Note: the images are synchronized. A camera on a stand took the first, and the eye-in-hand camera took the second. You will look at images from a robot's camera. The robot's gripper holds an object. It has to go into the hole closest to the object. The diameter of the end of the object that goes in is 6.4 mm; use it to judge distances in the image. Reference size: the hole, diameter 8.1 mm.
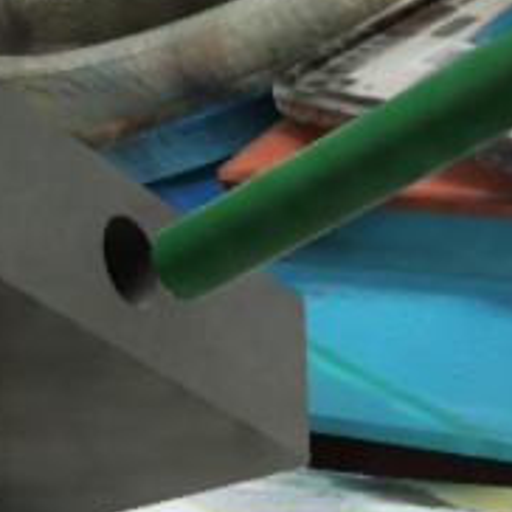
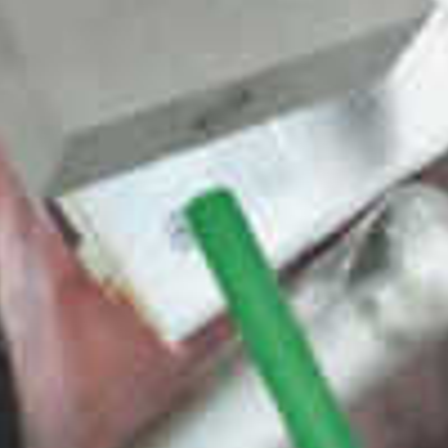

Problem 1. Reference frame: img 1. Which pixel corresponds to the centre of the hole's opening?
(131, 261)

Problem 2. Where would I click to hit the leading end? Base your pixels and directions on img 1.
(174, 268)

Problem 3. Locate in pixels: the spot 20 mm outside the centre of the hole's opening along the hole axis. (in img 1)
(335, 196)

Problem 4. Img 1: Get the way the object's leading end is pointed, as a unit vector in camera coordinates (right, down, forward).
[-0.76, 0.41, 0.50]

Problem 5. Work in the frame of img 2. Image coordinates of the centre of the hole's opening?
(223, 110)

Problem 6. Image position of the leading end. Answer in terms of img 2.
(207, 200)

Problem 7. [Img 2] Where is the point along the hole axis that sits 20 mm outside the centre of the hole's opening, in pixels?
(309, 254)

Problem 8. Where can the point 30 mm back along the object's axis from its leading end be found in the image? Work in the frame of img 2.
(316, 423)

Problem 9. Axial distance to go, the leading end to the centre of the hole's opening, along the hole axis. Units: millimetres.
7.9 mm

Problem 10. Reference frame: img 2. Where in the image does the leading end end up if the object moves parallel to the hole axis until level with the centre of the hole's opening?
(175, 144)

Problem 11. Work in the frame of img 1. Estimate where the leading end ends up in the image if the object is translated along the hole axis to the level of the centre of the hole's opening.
(94, 293)

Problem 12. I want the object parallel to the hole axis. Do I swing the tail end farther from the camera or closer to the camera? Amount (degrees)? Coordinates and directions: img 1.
Farther, 3.4°

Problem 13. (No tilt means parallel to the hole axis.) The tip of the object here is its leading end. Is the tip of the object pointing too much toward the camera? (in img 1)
No

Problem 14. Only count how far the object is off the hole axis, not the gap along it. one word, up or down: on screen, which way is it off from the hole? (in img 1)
down

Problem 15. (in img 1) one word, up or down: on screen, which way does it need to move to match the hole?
up

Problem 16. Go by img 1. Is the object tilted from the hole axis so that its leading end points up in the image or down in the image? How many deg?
Down, 10.1°

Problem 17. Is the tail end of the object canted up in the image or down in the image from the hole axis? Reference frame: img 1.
Up

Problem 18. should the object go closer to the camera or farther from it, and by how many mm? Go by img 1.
farther from the camera, 7.0 mm

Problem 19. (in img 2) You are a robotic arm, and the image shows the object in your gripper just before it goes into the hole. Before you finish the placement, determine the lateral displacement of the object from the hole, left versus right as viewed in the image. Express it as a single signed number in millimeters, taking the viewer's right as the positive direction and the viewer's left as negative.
-6.9 mm

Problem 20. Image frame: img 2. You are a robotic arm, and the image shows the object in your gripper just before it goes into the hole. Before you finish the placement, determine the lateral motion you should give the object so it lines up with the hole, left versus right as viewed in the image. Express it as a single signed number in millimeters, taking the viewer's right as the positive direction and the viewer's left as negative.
+6.9 mm

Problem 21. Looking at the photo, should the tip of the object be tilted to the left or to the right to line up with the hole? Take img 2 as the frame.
To the left.

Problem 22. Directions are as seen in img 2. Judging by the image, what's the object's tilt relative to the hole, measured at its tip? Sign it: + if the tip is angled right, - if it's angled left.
3.7°
